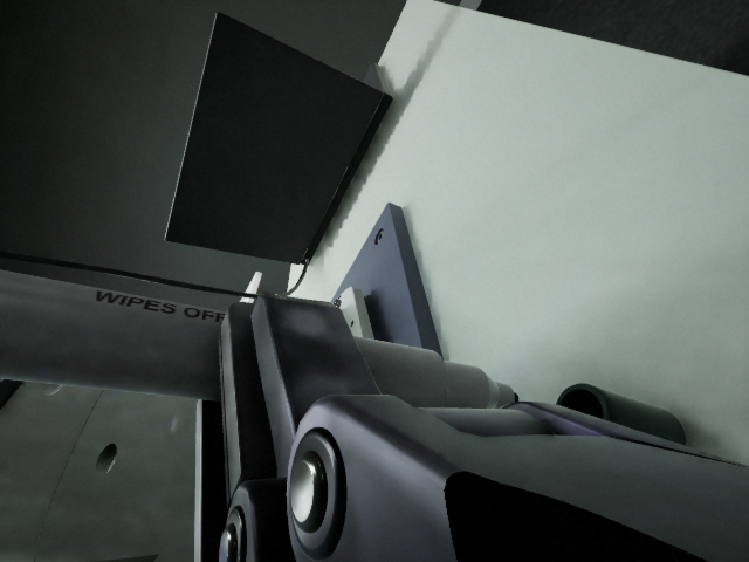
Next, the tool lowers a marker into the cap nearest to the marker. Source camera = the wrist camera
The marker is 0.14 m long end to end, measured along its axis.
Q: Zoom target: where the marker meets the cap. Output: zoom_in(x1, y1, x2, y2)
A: zoom_in(420, 320, 640, 540)
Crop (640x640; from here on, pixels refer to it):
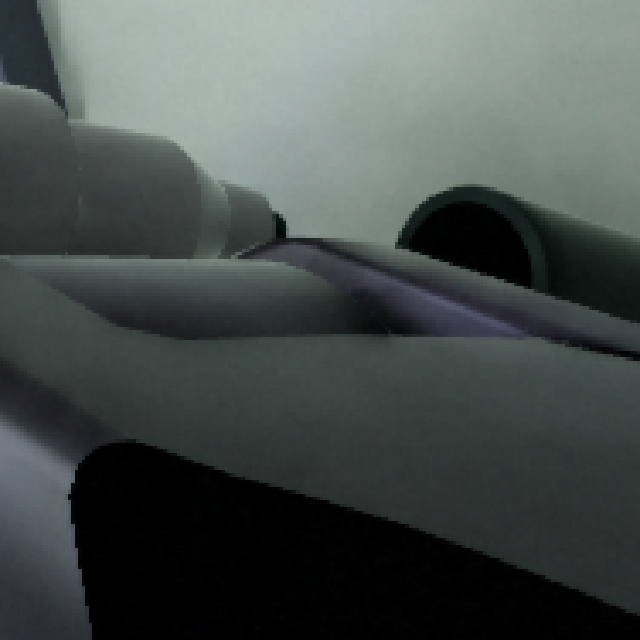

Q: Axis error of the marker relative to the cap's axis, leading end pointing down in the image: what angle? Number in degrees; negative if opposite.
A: -5

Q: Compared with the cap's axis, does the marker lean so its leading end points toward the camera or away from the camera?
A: away

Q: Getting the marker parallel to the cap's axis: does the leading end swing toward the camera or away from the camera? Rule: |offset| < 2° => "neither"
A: toward

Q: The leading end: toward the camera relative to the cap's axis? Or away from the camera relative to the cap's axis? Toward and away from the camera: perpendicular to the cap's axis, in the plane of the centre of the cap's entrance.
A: away

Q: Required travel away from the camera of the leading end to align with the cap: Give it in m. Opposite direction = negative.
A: -0.0067
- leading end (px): (279, 230)
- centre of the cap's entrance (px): (464, 275)
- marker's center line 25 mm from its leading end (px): (66, 198)
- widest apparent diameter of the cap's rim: 152 px
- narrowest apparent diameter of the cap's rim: 128 px
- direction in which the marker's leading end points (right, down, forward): [0.89, 0.23, 0.40]
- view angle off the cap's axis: 40°
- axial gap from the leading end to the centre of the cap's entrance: 0.0166 m
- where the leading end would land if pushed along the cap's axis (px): (406, 265)
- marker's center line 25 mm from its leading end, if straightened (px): (62, 171)
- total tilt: 6°
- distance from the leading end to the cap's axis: 0.0067 m
